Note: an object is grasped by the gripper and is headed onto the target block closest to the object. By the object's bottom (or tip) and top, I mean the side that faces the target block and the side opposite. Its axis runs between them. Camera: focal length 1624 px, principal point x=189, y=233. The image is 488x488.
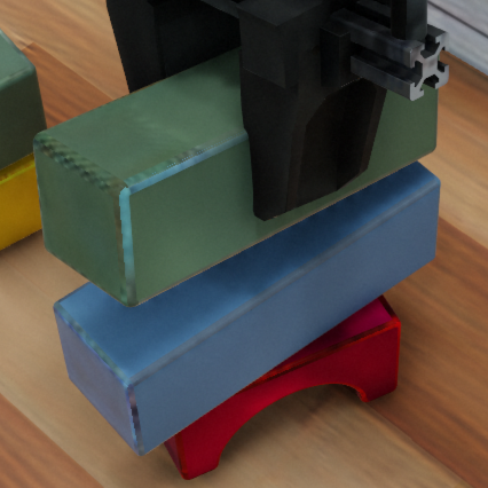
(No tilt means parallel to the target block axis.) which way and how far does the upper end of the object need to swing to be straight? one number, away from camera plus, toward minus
-16°
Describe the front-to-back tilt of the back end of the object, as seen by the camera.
Leaning away from the camera
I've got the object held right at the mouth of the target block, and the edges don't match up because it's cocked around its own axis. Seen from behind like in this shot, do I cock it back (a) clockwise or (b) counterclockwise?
a
